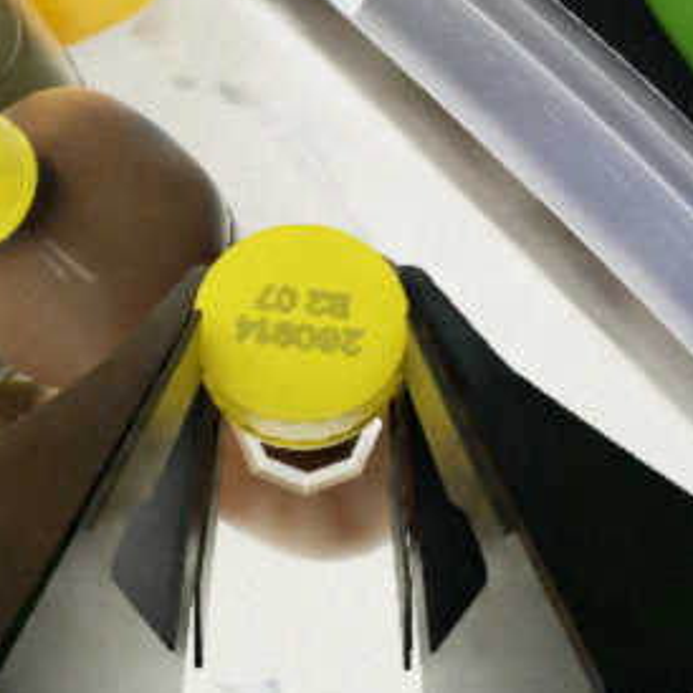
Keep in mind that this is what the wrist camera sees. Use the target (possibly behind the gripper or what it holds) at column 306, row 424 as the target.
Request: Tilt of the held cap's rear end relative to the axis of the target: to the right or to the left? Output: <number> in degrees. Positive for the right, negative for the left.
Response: 1.9

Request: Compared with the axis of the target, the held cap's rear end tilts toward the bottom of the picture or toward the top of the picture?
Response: up

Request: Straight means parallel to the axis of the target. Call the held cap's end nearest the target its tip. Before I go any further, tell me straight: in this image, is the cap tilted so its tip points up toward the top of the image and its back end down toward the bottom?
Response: No

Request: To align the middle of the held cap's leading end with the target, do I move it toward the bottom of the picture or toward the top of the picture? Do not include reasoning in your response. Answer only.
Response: down

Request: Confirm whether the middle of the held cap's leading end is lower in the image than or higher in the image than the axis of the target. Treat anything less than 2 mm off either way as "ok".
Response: higher
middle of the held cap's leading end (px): (302, 351)
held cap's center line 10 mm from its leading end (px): (301, 331)
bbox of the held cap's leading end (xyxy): [201, 262, 403, 449]
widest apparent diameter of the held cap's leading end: 201 px
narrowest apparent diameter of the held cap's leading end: 186 px
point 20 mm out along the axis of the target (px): (300, 439)
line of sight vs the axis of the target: 6.5 deg

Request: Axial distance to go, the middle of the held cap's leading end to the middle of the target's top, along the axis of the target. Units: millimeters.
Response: Unclear when looking along the axis: about 0 to 11 mm. A side view would settle it.
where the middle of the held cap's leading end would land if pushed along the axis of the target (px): (304, 352)
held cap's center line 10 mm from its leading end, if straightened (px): (298, 351)
